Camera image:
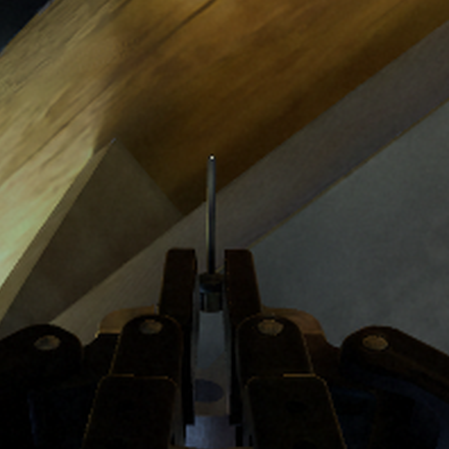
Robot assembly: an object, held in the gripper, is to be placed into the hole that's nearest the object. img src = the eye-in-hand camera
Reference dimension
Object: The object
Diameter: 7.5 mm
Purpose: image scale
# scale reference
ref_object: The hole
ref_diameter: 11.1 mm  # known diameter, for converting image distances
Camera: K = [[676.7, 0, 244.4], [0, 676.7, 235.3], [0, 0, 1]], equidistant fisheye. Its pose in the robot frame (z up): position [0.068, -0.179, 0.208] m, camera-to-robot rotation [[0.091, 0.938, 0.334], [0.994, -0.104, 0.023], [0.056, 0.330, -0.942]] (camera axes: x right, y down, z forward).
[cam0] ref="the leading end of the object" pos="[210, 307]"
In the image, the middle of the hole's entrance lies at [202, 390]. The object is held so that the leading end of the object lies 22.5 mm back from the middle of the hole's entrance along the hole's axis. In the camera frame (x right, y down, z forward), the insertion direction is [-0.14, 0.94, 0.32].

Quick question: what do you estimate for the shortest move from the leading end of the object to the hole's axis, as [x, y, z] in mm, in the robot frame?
[0.1, 0.6, 3.1]

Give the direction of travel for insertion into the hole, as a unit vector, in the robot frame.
[0.97, -0.23, 0.00]

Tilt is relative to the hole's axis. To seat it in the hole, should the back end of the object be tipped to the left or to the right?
right

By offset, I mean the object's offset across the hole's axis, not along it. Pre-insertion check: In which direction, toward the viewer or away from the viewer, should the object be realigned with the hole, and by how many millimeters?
Toward the viewer, 3 mm

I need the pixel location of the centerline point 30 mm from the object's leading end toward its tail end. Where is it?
[211, 190]

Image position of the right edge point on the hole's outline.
[224, 393]

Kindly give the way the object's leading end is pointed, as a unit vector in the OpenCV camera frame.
[-0.03, 0.94, 0.35]

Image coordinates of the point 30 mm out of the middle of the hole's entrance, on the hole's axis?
[216, 284]

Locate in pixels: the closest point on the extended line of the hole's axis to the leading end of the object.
[213, 312]

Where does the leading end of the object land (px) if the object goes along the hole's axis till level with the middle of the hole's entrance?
[200, 384]

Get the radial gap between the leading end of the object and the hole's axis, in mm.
3 mm
